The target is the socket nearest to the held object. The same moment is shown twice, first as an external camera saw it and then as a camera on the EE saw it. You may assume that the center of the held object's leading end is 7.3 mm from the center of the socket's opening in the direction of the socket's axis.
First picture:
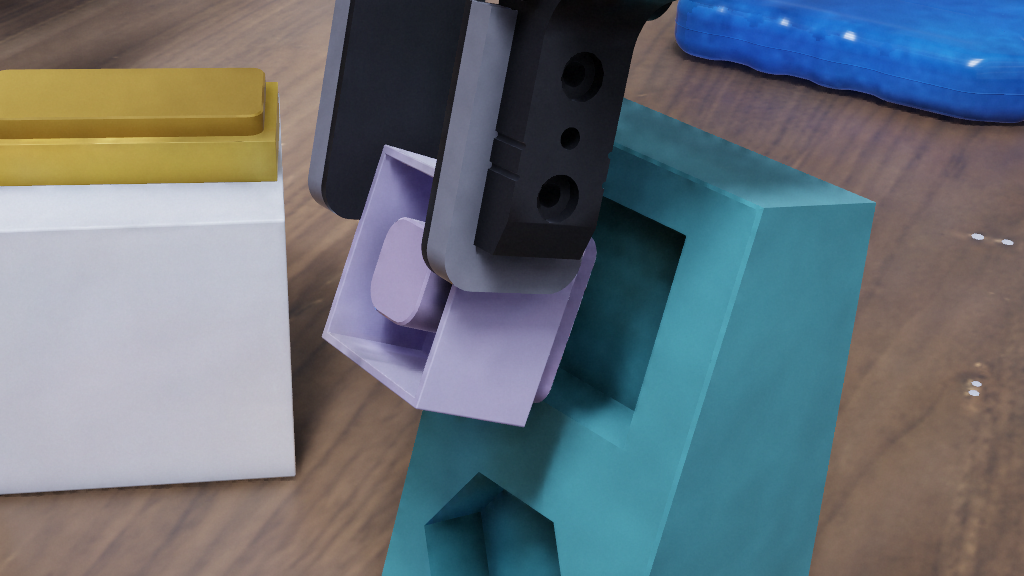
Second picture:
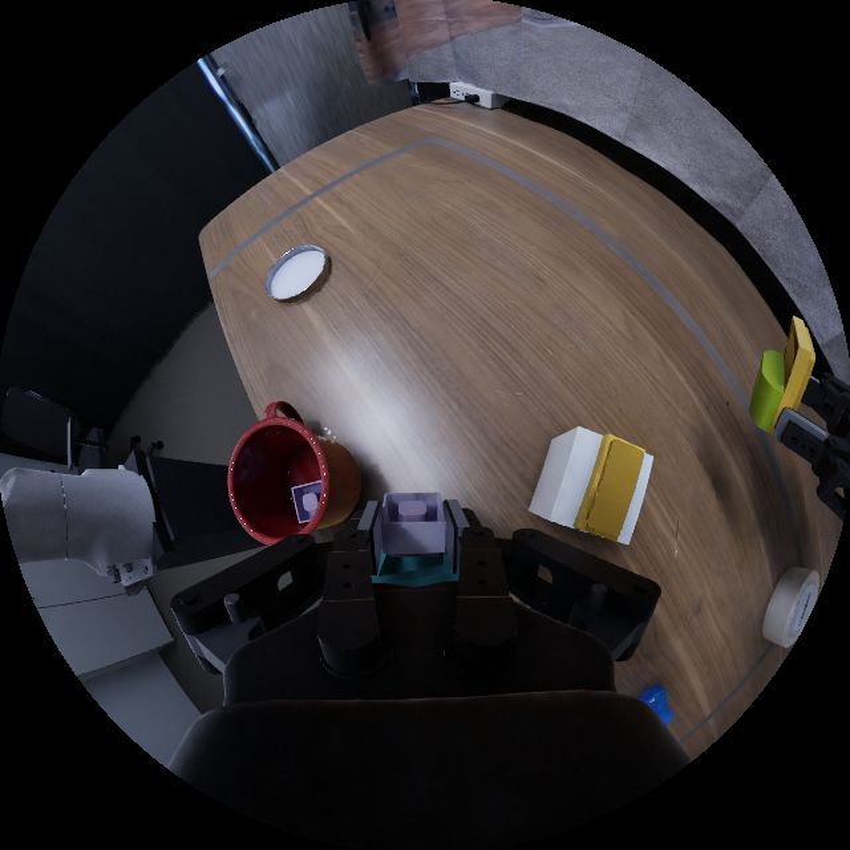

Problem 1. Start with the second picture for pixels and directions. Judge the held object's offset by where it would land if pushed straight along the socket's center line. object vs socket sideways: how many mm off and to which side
2.4 mm, right
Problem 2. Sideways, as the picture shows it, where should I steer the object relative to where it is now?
Further left
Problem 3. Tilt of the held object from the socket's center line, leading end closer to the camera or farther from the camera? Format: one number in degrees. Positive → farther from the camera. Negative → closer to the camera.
13.1
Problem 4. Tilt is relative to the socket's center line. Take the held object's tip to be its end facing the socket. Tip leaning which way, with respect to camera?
Away from the camera.
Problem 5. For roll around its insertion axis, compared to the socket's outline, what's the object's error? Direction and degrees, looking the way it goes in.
Counterclockwise 4.9°
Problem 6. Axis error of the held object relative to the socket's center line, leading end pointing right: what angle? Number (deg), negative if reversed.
-12.9
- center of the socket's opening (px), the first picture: (569, 299)
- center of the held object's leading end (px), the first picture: (527, 299)
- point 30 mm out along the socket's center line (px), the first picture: (433, 314)
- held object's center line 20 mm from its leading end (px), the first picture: (420, 274)
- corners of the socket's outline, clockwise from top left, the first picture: (518, 155), (686, 235), (622, 449), (467, 355)
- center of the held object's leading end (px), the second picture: (413, 542)
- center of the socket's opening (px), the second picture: (413, 554)
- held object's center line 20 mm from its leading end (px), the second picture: (412, 512)
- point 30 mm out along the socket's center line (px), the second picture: (397, 508)
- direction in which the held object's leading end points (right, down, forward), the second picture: [0.01, 0.97, 0.25]
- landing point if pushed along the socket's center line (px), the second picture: (417, 553)
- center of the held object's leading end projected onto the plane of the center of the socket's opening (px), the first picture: (558, 296)
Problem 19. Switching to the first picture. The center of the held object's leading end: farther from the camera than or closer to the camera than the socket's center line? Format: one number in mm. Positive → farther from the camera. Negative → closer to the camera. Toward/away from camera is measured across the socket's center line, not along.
2.4
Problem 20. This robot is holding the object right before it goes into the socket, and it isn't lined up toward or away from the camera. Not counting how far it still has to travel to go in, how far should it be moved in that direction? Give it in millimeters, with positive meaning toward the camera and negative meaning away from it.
+2.4 mm
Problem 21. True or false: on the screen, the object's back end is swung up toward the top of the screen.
True
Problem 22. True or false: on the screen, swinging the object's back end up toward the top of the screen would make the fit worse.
True
